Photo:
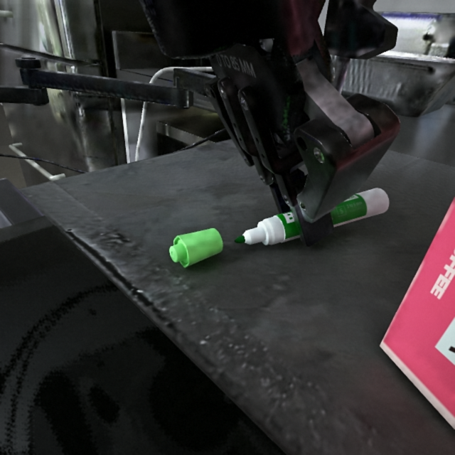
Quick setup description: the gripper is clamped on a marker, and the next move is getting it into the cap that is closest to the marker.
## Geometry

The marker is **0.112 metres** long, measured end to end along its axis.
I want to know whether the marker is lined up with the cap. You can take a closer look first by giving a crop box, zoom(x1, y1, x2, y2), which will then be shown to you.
zoom(180, 190, 280, 290)
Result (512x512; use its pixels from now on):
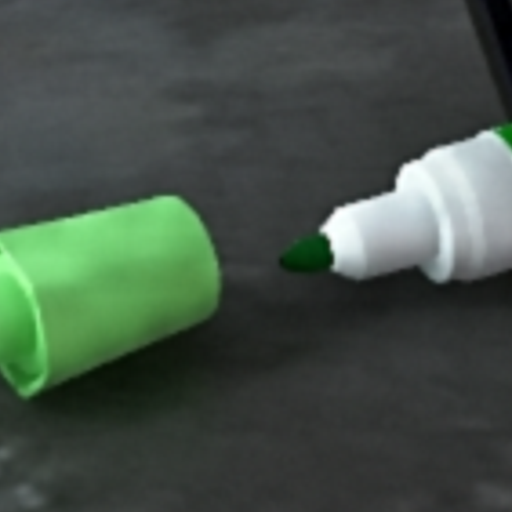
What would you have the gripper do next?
Swing the marker's back end 3° toward the top of the picture and 14° further from the camera, pivoting on its leading end. Move the marker 4.3 mm toward the top of the picture. Then push it straight in.
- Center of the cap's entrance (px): (183, 258)
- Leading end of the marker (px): (281, 263)
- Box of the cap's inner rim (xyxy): [152, 202, 216, 314]
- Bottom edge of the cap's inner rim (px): (202, 314)
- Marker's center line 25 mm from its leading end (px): (465, 211)
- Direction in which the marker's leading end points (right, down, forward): [-0.93, 0.25, -0.28]
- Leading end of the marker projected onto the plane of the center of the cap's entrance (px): (196, 292)
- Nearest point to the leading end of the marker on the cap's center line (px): (268, 229)
